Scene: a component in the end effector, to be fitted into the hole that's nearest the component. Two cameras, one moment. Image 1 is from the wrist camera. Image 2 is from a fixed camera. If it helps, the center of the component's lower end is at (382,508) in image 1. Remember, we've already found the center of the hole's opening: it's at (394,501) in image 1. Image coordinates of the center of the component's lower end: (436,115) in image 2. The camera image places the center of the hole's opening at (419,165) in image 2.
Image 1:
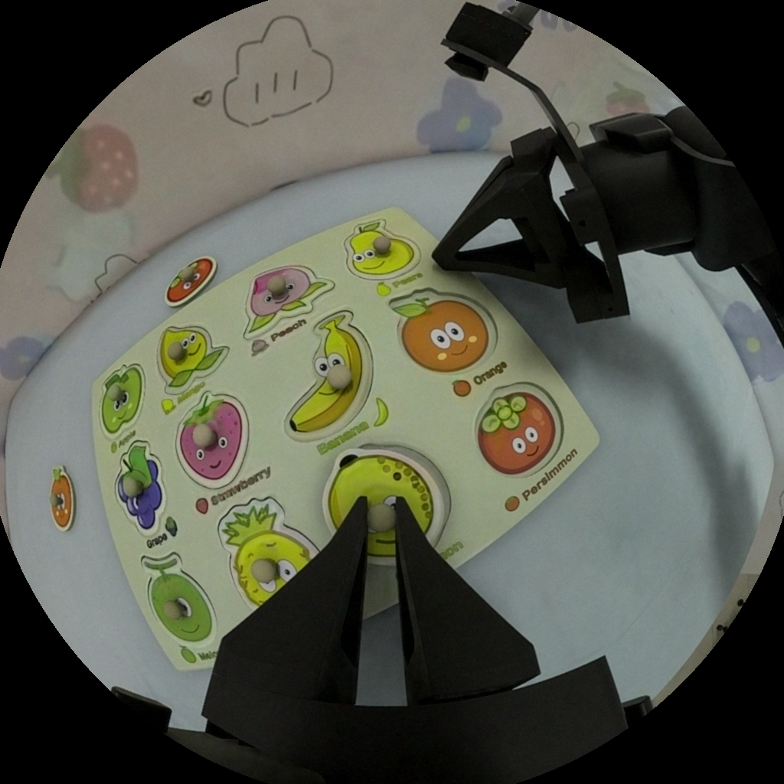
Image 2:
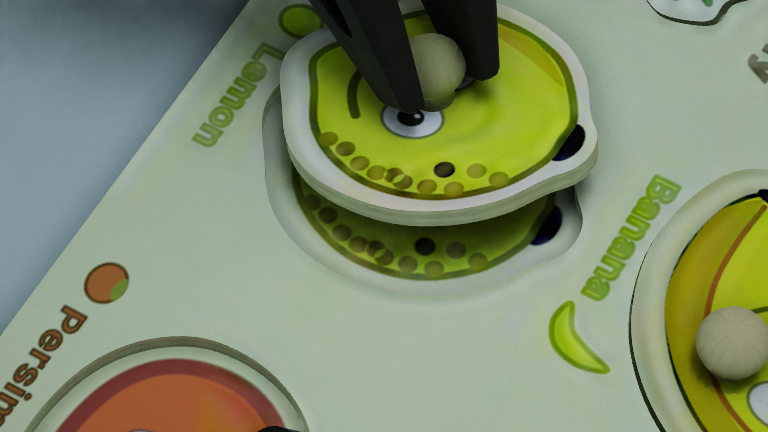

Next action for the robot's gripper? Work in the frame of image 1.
Swing the component's back end 12.3° toward the top of the picture, pivoting on its leading end. Shift the component 5.0 mm to the right and 3.2 mm toward the top of the picture. Then push it straight in.
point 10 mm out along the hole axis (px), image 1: (394,501)
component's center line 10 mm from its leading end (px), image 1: (382,515)
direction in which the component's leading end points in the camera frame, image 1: [-0.01, 0.14, 0.99]
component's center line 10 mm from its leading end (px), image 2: (430,73)
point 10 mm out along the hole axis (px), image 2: (419,134)
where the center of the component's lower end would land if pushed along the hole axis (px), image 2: (436,139)
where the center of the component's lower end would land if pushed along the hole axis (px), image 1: (383,508)
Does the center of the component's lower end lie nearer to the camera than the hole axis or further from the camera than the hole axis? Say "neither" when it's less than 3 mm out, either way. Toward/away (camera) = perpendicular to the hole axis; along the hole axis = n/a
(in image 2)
further
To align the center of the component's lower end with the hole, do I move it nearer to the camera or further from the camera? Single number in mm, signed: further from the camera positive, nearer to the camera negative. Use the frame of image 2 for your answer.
-5.2
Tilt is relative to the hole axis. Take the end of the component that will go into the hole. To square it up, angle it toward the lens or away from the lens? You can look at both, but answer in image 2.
Away from the lens
